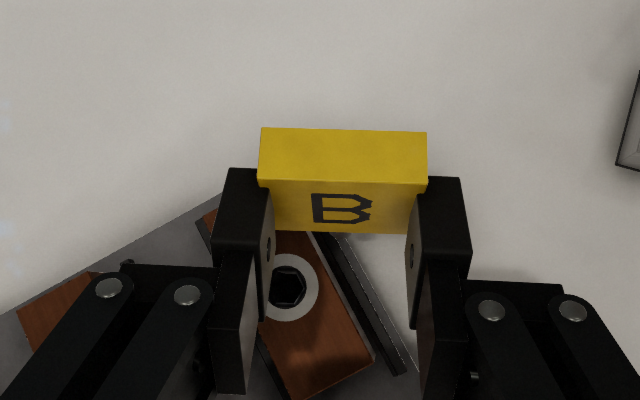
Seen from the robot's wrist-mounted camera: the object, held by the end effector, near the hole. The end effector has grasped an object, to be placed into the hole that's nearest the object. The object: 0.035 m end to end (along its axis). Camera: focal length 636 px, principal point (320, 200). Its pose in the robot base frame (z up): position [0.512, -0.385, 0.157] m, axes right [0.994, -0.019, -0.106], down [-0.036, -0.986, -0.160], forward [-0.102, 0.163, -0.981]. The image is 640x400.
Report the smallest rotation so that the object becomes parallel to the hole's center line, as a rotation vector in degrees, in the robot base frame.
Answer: [13, -5, 0]

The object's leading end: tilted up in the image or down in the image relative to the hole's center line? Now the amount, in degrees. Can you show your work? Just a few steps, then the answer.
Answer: Leading end at (341, 229)
30 mm back along its center line: (342, 167)
If it were straight, that would be at (327, 207)
The difference has a component of 40.3 px up in the image
At about 6.17 px/mm, that's 40.3 / 6.17 = 6.5 mm
Its rear end leans asin(6.5 / 30) = 13° that way, so its leading end points down in the image
Final answer: 13° down

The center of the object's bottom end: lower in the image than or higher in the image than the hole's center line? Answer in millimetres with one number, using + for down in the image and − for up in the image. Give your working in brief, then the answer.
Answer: Leading end at (341, 229), hole at (285, 287)
Gap along the axis ≈ 3.0 mm
Pushed straight in, it lands at (342, 231)
Its miss has a component of 56.0 px up in the image
Scale that way ≈ 4.8 px/mm
Offset = 56.0 / 4.8 = 11.7 mm
Final answer: -11.7

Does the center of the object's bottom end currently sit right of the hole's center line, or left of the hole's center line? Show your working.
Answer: Leading end at (341, 229), hole at (285, 287)
Gap along the axis ≈ 3.0 mm
Pushed straight in, it lands at (342, 231)
Its miss has a component of 56.8 px right
Scale that way ≈ 4.76 px/mm
Offset = 56.8 / 4.76 = 11.9 mm
Final answer: right

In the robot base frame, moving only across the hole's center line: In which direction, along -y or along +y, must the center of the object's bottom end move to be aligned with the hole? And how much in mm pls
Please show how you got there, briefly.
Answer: Move right ≈ -11.9 mm, along [1.00, -0.02, 0.00]
Move down in the image ≈ 11.7 mm, along [-0.02, -1.00, 0.00]
y: -11.9 × -0.02 + 11.7 × -1.0 = -11.5 mm
Final answer: 11.5 mm -y

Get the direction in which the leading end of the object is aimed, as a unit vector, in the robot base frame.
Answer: [-0.08, -0.22, -0.97]

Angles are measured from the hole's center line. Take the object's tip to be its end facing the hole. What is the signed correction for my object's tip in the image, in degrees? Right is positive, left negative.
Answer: 5°

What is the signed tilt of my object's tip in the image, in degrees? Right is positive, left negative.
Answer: -5°
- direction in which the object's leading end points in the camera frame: [0.02, 0.37, 0.93]
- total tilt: 13°
